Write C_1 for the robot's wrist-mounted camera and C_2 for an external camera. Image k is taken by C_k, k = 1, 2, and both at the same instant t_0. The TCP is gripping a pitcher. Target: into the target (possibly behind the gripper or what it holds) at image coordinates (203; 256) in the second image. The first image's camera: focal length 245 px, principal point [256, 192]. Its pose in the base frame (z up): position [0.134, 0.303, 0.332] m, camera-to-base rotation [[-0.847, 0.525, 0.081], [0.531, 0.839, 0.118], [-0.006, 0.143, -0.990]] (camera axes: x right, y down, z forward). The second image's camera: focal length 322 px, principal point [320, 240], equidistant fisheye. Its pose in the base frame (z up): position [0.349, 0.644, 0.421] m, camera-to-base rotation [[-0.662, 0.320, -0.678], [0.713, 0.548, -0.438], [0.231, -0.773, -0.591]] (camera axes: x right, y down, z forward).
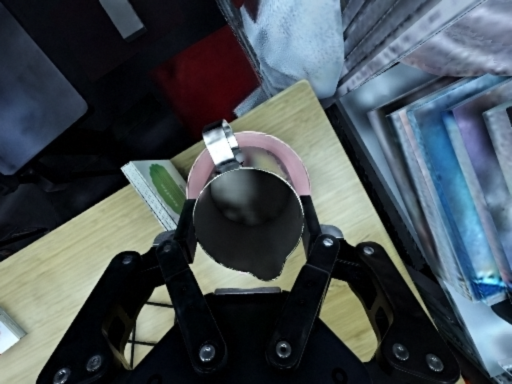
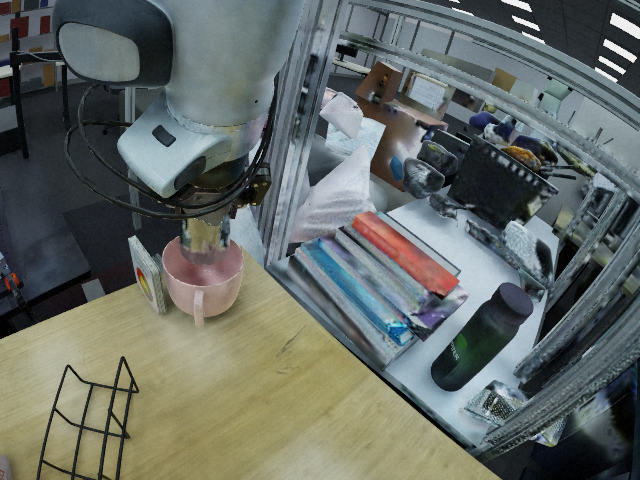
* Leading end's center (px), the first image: [250, 187]
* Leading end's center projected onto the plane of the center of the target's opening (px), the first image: [250, 186]
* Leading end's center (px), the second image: [204, 245]

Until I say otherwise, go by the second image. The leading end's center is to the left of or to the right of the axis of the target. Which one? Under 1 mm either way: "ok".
Right

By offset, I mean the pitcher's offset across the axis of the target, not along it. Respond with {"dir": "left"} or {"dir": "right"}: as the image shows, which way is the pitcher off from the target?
{"dir": "right"}

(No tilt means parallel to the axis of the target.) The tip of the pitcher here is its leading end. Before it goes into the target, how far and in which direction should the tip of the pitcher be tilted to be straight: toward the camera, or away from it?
7.8° toward the camera
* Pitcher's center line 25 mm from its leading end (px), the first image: [249, 195]

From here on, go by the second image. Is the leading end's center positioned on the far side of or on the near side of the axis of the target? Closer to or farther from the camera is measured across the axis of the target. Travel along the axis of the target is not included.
Far side
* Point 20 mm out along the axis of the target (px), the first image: [248, 198]
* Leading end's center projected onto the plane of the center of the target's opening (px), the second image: [204, 251]
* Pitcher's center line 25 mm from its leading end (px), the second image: [204, 233]
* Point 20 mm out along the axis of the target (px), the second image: [203, 245]
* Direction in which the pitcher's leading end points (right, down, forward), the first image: [-0.01, -0.28, 0.96]
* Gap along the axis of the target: 13.1 mm
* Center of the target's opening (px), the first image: [249, 195]

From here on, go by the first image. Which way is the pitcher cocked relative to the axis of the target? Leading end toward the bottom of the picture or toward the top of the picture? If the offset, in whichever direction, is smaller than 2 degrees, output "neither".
Up
